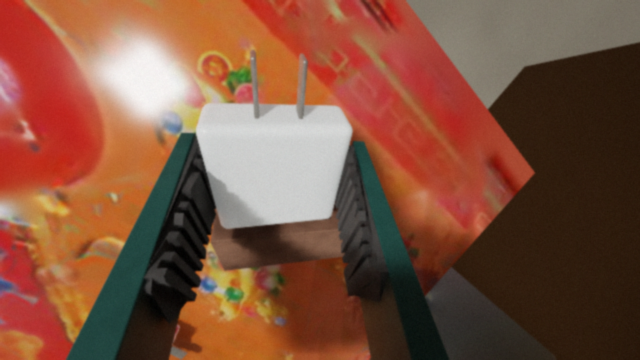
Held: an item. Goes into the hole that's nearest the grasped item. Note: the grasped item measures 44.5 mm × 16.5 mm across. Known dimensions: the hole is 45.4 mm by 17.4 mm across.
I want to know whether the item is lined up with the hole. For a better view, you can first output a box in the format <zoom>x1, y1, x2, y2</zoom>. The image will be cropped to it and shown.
<zoom>120, 10, 470, 360</zoom>
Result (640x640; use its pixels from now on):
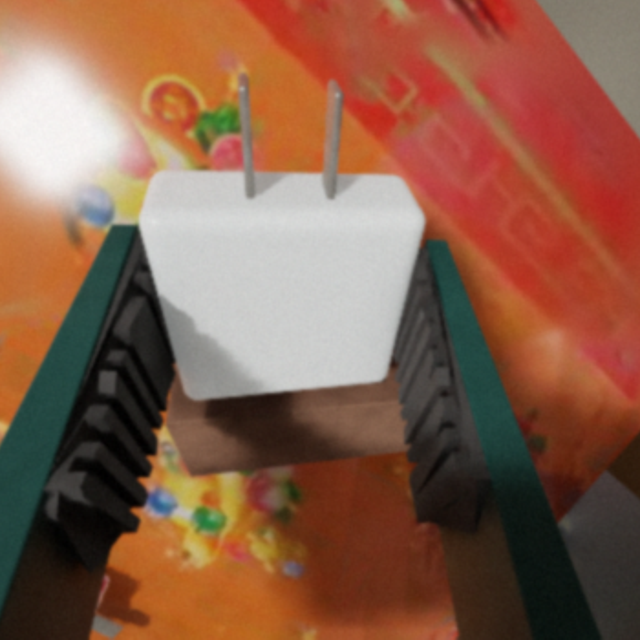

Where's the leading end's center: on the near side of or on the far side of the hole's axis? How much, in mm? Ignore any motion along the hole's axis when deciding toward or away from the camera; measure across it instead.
8 mm to the near side

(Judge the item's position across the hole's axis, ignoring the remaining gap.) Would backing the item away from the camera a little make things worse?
No
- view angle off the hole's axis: 35 degrees
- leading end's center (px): (289, 367)
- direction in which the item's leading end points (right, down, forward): [-0.12, 0.73, 0.67]

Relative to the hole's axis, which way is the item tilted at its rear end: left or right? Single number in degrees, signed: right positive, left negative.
+1
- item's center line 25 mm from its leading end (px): (289, 286)

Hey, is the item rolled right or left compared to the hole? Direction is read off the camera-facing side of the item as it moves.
right

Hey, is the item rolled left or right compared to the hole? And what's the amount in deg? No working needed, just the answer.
2 degrees right
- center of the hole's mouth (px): (301, 360)
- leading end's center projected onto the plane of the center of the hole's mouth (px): (289, 387)
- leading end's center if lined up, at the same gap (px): (301, 339)

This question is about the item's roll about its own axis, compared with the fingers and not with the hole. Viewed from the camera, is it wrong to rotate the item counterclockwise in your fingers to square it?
Yes
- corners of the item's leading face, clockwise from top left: (193, 350), (371, 337), (385, 385), (187, 405)

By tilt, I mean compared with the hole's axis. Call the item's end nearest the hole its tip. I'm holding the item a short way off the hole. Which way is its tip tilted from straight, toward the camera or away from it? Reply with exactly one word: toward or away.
toward

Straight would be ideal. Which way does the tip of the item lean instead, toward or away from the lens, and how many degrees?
Toward the lens, 5°

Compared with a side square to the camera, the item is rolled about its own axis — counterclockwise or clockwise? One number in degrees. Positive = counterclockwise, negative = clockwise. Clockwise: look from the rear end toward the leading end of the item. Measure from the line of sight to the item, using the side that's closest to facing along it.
+5
